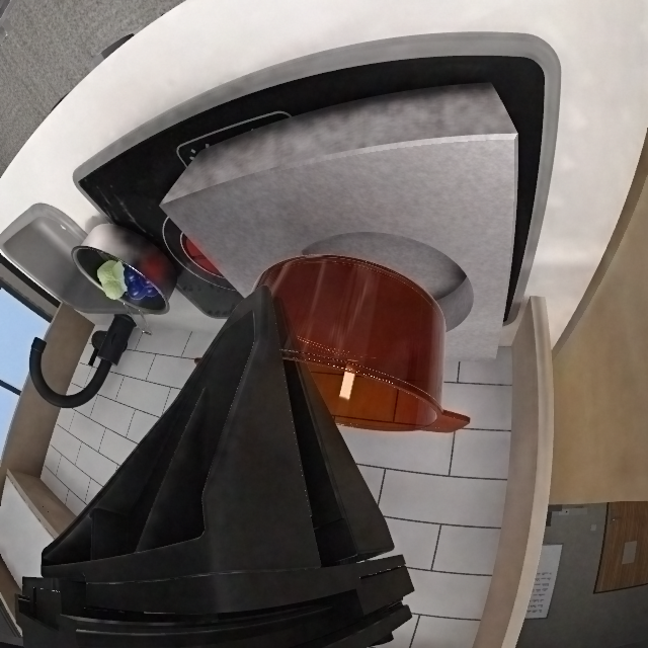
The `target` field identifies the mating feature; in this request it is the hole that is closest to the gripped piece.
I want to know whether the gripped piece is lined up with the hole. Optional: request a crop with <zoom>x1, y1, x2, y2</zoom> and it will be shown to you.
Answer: <zoom>110, 120, 480, 490</zoom>
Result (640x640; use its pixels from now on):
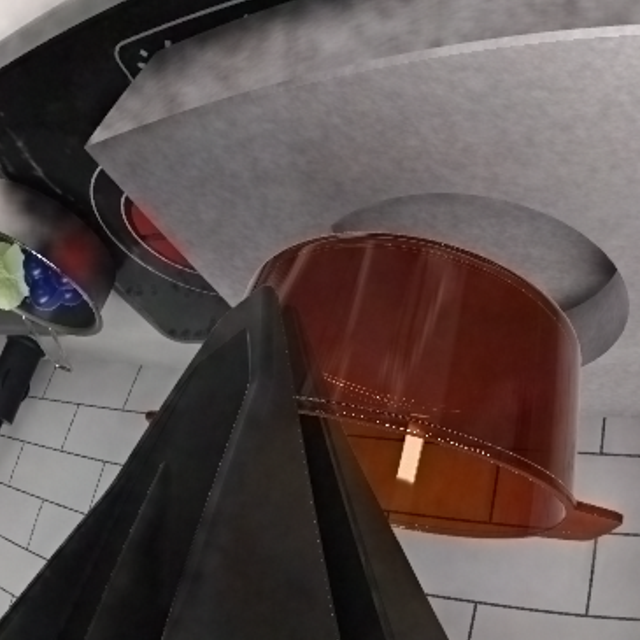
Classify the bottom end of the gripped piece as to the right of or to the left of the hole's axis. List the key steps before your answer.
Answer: Leading end at (412, 335), hole at (465, 309)
Gap along the axis ≈ 14.6 mm
Pushed straight in, it lands at (422, 286)
Its miss has a component of 46.2 px to the left
Scale that way ≈ 3.88 px/mm
Offset = 46.2 / 3.88 = 11.9 mm
=> Left
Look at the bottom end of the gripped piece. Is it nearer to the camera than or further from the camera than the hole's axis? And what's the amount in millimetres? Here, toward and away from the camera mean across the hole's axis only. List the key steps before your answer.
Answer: Leading end at (412, 335), hole at (465, 309)
Gap along the axis ≈ 14.6 mm
Pushed straight in, it lands at (422, 286)
Its miss has a component of 14.6 px nearer to the camera
Scale that way ≈ 2.15 px/mm
Offset = 14.6 / 2.15 = 6.8 mm
=> 6.8 mm nearer
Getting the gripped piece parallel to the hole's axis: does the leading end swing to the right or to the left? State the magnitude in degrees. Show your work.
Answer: Leading end at (412, 335)
30 mm back along its center line: (383, 452)
If it were straight, that would be at (387, 453)
The difference has a component of 3.5 px to the left
At about 4.57 px/mm, that's 3.5 / 4.57 = 0.8 mm
Its back end leans asin(0.8 / 30) = 2° that way, so its leading end points to the right
=> 2 deg left
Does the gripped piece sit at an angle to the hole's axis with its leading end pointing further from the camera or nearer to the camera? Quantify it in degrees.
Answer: 1 deg nearer
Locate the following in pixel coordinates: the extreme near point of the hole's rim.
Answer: (491, 197)
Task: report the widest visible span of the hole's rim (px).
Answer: 324
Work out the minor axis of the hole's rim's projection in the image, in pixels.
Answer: 184
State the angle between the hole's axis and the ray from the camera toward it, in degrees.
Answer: 57
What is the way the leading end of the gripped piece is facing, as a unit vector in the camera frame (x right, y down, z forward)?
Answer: [0.24, -0.87, 0.44]
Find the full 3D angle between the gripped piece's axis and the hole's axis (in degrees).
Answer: 2
